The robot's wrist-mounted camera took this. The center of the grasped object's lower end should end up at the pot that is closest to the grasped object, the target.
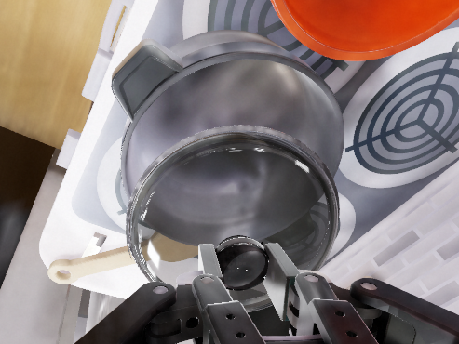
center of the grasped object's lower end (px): x=230, y=230
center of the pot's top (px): x=229, y=172
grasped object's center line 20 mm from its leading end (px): x=235, y=250
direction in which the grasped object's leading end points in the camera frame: [-0.01, -0.54, 0.84]
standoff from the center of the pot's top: 15.7 mm
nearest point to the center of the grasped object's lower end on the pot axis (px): x=234, y=189
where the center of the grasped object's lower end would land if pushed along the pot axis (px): x=226, y=212
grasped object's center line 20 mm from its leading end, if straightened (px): x=237, y=256
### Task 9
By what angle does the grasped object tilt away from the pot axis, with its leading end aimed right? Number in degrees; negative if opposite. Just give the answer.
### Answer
0
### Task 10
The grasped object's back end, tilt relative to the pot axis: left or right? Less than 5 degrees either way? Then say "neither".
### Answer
neither
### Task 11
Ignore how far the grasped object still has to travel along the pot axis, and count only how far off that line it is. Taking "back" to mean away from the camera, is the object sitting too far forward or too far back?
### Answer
too far back
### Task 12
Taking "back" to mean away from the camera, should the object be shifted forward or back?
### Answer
forward
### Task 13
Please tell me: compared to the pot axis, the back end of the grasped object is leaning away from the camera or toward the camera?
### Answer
toward
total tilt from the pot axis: 13 degrees
